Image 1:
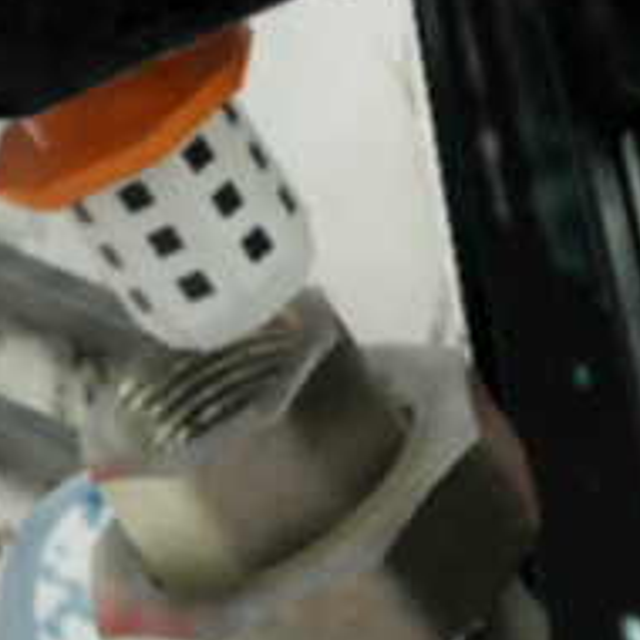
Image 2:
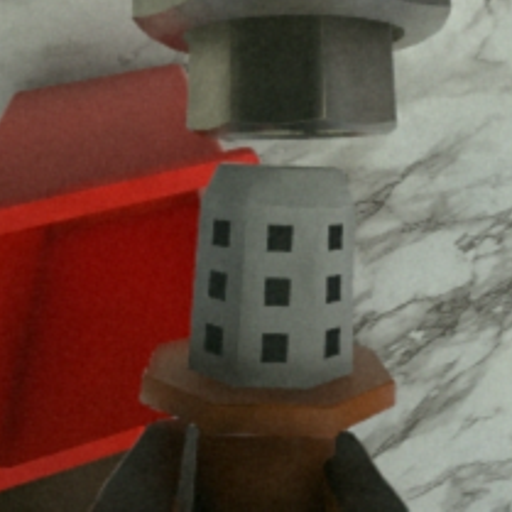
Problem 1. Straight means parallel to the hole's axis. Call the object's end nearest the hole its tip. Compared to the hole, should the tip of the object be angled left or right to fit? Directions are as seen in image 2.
Left.

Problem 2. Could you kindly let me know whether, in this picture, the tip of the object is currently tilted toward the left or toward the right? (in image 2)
The tip is tilted toward the right.

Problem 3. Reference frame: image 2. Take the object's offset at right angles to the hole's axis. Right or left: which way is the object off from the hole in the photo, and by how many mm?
Left, 2.1 mm

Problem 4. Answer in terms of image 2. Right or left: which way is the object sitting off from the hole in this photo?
left

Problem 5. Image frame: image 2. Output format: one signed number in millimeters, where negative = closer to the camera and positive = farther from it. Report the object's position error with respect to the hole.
-6.7

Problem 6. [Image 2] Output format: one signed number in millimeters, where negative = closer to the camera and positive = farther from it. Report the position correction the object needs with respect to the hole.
6.7

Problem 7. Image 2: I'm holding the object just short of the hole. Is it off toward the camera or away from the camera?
It's off toward the camera.
